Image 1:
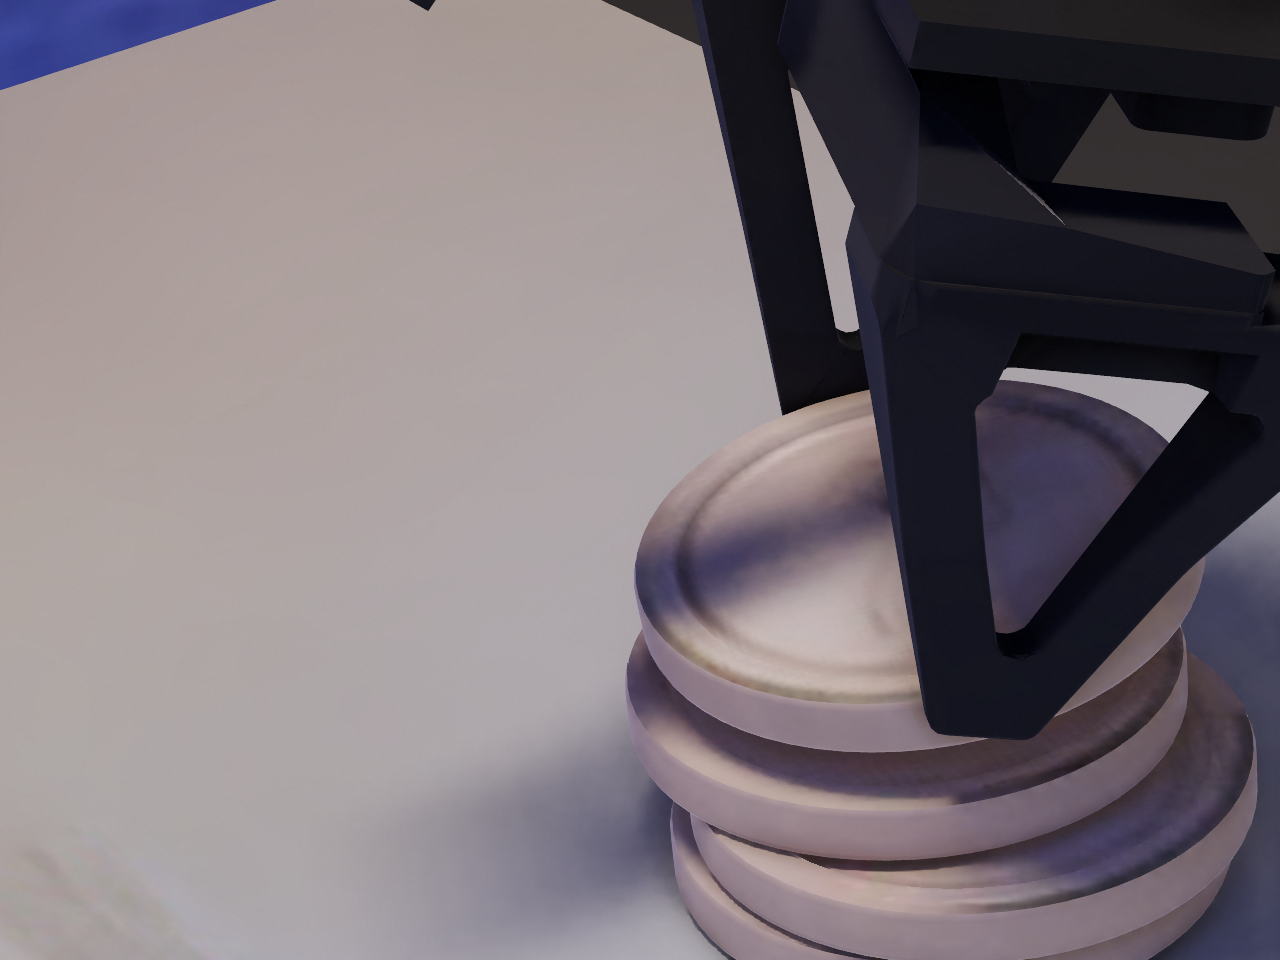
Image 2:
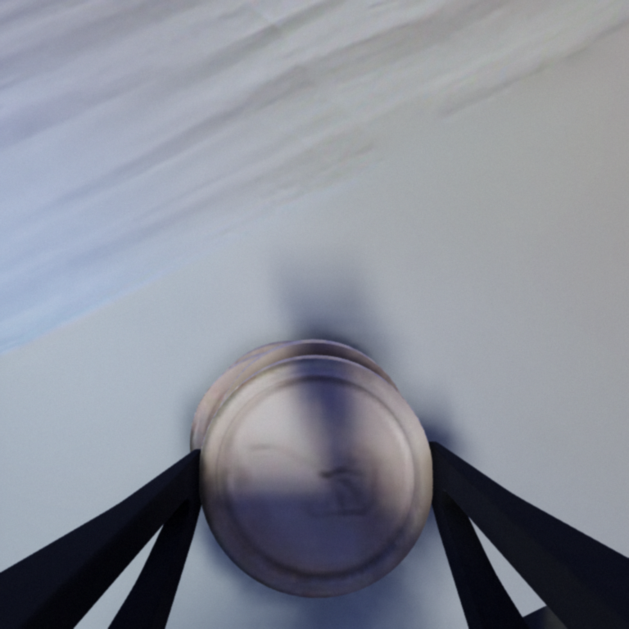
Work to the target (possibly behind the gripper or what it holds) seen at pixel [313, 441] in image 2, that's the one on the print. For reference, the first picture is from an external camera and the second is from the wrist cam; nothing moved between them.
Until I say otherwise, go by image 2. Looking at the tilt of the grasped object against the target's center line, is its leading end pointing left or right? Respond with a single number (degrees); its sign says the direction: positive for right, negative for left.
3

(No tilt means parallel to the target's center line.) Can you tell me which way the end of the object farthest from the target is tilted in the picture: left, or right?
Left

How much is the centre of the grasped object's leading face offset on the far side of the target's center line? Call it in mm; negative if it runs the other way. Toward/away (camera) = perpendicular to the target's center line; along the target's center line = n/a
3

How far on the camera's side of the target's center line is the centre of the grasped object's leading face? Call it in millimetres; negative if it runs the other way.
-3

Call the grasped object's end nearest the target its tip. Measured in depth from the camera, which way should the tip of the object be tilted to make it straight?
Toward the camera

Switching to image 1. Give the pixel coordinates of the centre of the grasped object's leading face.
x=921, y=581

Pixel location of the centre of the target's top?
x=902, y=651

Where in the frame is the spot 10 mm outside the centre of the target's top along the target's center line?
x=898, y=590

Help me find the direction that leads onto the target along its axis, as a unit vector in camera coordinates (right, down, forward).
[0.10, 0.87, 0.48]

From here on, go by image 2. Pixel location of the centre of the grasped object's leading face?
x=315, y=464

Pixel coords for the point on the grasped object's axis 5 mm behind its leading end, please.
x=315, y=471

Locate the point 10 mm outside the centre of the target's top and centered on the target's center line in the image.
x=314, y=454

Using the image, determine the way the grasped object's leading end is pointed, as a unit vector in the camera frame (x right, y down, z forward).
[0.02, 0.04, 1.00]

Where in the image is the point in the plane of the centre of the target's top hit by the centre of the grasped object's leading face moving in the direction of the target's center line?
x=314, y=449

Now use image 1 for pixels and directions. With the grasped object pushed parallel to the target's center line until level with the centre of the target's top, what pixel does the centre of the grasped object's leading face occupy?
x=926, y=646

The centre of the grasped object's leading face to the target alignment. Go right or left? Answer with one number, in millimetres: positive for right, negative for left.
-3

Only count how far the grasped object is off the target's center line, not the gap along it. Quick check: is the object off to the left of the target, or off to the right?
It's off to the right.

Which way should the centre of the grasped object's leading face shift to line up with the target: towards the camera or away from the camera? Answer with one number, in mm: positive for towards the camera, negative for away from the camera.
1

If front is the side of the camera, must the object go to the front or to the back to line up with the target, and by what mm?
To the front, 1 mm.
